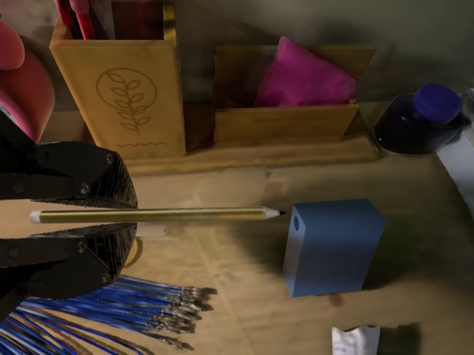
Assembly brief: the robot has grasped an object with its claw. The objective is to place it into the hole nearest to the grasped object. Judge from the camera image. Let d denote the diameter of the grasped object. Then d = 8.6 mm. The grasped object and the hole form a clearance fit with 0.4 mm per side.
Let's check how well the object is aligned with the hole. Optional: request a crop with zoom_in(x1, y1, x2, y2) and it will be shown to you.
zoom_in(240, 150, 340, 250)
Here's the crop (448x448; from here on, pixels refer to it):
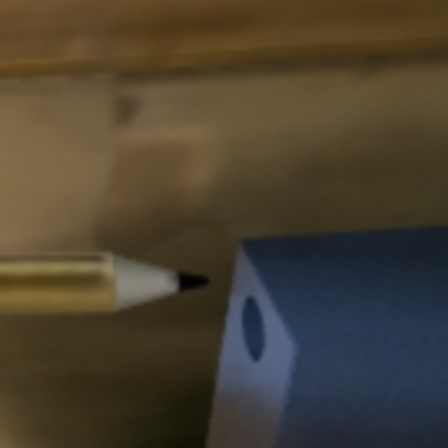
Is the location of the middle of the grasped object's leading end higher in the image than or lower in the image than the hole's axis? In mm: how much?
Higher, 7 mm
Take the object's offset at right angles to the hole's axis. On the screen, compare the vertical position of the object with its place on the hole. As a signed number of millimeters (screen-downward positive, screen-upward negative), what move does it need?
+7 mm
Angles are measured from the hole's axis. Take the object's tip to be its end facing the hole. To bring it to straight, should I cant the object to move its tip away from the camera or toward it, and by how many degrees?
Tip away from the camera, 6°
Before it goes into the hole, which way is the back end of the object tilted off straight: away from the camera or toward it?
The back end is tilted 6° away from the camera.
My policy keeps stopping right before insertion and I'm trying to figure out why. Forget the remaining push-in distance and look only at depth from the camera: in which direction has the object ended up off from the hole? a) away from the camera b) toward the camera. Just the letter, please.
a
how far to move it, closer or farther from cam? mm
closer, 2 mm
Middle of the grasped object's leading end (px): [210, 281]
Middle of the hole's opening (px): [253, 328]
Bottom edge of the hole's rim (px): [256, 362]
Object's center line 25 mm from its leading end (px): [39, 284]
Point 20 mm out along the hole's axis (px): [118, 339]
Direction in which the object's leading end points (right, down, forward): [1.00, -0.01, 0.03]
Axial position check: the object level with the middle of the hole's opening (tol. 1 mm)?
No
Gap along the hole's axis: 5 mm
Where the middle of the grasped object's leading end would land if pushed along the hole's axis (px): [242, 278]
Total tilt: 7°
